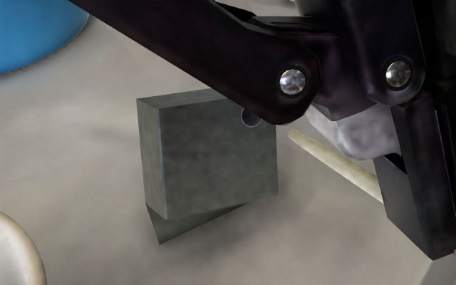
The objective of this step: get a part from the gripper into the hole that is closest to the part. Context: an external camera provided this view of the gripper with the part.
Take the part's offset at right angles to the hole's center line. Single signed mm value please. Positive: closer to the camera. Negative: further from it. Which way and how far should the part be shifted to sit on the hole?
1.2
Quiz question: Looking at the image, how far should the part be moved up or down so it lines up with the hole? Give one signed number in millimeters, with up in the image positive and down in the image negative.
+1.2 mm
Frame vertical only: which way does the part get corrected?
Toward the top
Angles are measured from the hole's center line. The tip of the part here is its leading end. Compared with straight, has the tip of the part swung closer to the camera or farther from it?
farther
